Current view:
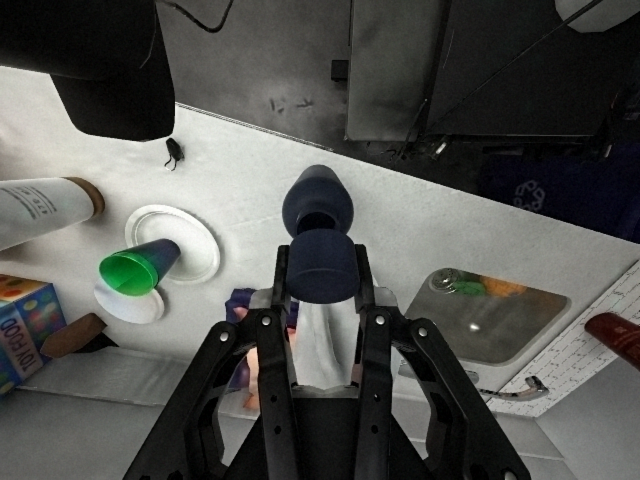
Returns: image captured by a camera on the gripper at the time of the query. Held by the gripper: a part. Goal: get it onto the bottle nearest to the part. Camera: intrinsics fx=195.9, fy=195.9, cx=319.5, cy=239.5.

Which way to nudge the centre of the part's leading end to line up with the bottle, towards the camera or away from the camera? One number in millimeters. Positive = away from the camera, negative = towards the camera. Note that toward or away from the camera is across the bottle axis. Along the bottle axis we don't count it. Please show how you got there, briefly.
Leading end at (322, 249), bottle at (317, 231)
Gap along the axis ≈ 29.5 mm
Pushed straight on, it lands at (321, 232)
Its miss has a component of 0.7 px away from the camera
Scale that way ≈ 1.17 px/mm
Offset = 0.7 / 1.17 = 0.6 mm
Answer: -0.6
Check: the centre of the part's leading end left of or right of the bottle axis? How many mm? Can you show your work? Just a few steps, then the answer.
Leading end at (322, 249), bottle at (317, 231)
Gap along the axis ≈ 29.5 mm
Pushed straight on, it lands at (321, 232)
Its miss has a component of 4.4 px right
Scale that way ≈ 1.27 px/mm
Offset = 4.4 / 1.27 = 3.5 mm
Answer: Right, 3.5 mm
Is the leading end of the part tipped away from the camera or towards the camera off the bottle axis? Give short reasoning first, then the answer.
Leading end at (322, 249)
20 mm back along its center line: (322, 277)
If it were straight, that would be at (322, 266)
The difference has a component of 12.4 px away from the camera
At about 1.46 px/mm, that's 12.4 / 1.46 = 8.5 mm
Its tail end leans asin(8.5 / 20) = 25° that way, so its leading end points towards the camera
Answer: Towards
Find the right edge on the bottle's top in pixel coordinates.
(340, 231)
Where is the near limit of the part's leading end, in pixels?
(322, 227)
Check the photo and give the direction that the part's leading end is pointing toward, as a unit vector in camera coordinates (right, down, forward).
[0.00, -0.76, 0.65]
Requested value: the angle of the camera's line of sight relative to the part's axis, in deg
53°
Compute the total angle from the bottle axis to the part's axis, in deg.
25°
